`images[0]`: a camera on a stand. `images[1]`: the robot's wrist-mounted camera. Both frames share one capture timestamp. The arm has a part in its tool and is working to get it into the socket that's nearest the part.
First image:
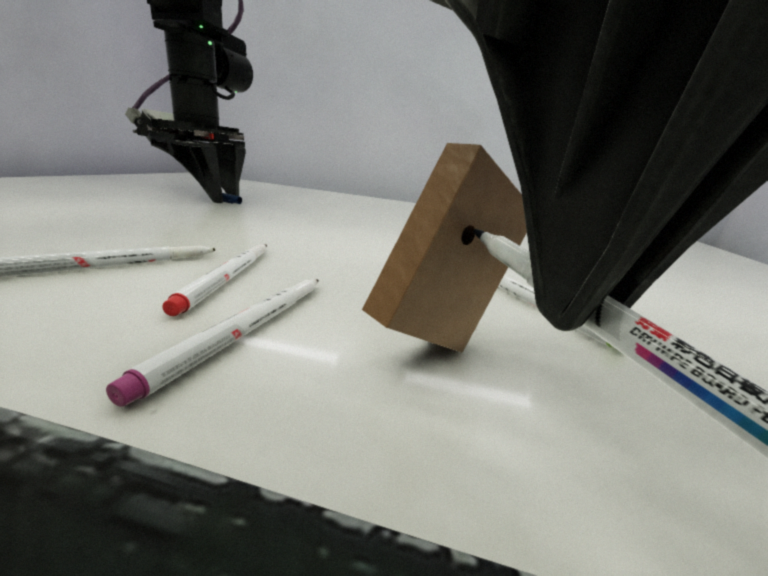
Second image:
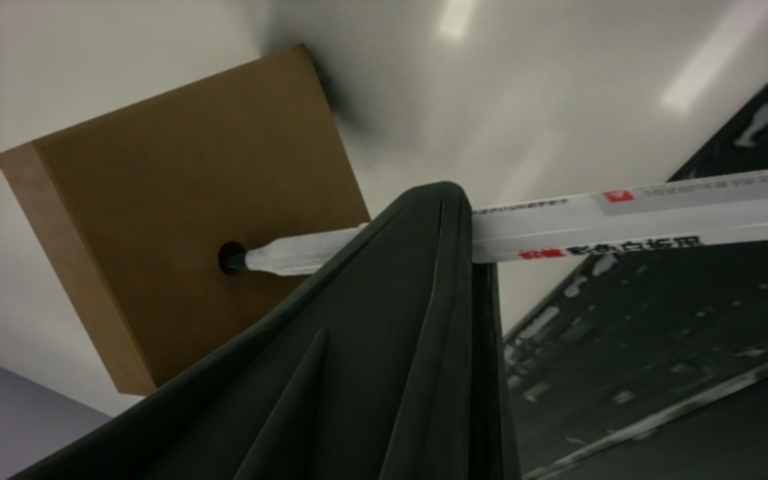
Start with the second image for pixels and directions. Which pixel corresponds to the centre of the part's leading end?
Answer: (226, 262)
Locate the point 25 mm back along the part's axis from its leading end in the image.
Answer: (320, 252)
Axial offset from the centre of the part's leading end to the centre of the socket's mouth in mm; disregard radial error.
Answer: 1.1 mm
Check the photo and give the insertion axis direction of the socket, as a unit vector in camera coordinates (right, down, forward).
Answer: [-0.75, 0.08, 0.66]
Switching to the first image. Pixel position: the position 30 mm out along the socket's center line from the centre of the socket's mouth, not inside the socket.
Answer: (534, 255)
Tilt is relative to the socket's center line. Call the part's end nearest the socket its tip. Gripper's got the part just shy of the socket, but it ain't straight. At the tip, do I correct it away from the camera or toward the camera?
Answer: Toward
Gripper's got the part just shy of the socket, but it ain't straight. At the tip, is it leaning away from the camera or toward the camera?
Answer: Away
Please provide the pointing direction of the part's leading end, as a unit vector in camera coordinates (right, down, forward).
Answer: [-0.40, -0.52, 0.75]
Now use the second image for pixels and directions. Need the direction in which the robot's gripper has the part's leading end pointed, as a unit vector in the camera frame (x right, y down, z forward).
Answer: [-0.89, 0.10, 0.45]
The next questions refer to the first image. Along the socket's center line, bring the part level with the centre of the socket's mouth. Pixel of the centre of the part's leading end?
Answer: (472, 229)
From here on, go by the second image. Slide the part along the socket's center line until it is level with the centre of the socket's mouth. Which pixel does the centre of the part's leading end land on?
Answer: (223, 263)
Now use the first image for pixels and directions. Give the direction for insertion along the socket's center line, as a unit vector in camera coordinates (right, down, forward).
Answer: [-0.58, -0.35, 0.73]
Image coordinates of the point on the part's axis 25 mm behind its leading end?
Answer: (516, 257)
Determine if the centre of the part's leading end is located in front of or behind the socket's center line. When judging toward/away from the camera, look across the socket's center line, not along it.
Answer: behind
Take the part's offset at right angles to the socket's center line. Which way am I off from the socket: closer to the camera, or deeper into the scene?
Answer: Deeper into the scene.
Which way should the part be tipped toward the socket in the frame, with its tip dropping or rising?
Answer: dropping
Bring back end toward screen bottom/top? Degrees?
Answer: Toward screen top, 12°
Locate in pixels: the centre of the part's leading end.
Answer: (474, 230)
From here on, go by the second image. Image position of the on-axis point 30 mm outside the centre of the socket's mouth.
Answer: (323, 250)
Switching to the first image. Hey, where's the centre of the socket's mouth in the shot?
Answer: (468, 235)
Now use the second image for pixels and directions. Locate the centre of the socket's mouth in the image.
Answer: (233, 258)
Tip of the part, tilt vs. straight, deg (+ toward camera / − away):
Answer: 15°
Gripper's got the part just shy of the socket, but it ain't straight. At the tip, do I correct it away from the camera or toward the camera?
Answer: Away
